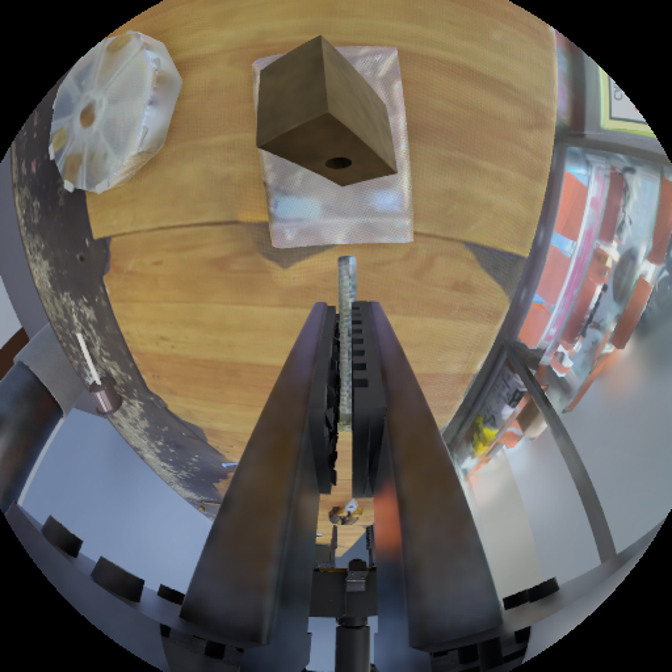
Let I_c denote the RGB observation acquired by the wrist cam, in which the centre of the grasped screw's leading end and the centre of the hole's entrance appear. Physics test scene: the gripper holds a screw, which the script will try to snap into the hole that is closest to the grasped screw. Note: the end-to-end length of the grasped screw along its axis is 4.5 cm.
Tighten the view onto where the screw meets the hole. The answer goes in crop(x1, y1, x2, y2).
crop(170, 150, 490, 470)
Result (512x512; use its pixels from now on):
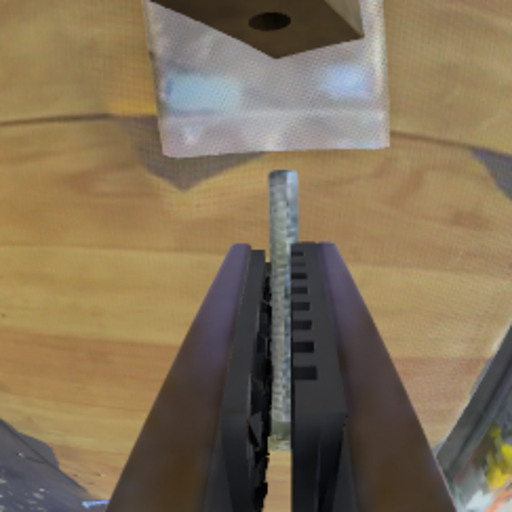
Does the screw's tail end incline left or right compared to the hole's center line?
left
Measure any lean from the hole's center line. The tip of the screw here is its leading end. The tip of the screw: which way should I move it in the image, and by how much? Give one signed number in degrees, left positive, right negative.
3°
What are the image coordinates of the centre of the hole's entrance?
(269, 22)
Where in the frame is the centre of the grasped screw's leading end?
(282, 171)
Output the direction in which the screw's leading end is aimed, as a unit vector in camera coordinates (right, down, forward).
[-0.01, -0.99, -0.16]
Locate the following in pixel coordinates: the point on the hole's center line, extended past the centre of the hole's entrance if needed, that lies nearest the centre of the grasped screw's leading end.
(282, 170)
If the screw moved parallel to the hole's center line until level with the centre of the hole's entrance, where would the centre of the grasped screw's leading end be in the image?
(270, 22)
